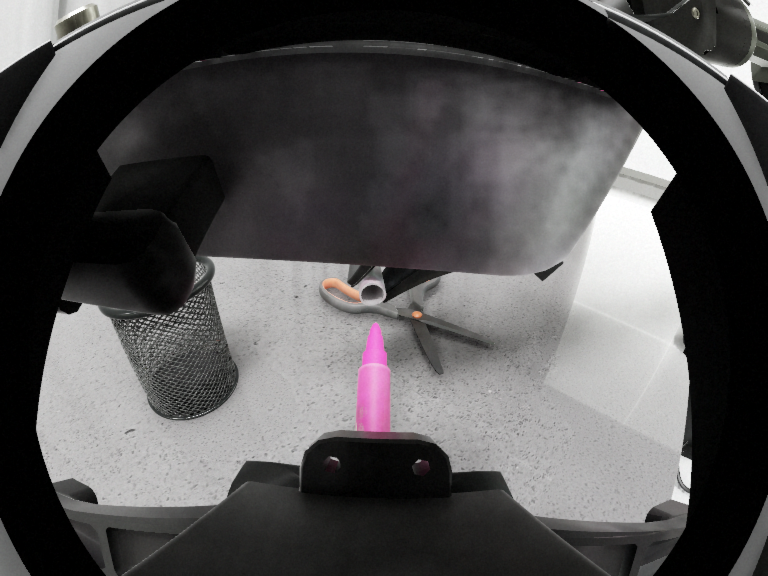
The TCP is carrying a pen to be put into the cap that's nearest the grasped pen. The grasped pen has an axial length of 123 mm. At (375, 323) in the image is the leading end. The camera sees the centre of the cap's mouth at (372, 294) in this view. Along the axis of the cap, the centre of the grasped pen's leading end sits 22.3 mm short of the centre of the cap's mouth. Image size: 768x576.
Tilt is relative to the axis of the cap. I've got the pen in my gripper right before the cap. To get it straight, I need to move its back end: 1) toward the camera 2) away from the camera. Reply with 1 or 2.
1
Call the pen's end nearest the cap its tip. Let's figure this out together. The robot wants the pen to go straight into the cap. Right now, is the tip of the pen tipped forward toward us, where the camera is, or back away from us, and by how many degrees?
Forward toward us, 22.0 degrees.
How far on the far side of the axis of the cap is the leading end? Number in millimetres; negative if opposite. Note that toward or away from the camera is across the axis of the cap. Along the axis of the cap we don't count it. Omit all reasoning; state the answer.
2.9
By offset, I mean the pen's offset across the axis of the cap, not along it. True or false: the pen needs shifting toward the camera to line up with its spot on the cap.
True
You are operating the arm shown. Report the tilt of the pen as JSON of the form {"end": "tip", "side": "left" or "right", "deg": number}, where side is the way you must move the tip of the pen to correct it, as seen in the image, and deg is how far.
{"end": "tip", "side": "left", "deg": 9.0}
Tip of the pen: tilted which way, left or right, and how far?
9.0° to the right
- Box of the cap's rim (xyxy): [361, 284, 383, 304]
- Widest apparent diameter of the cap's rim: 23 px
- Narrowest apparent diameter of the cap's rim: 19 px
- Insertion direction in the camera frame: [-0.11, -0.51, 0.85]
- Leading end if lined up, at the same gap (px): (376, 318)
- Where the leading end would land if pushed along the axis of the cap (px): (372, 299)
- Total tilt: 23.6°
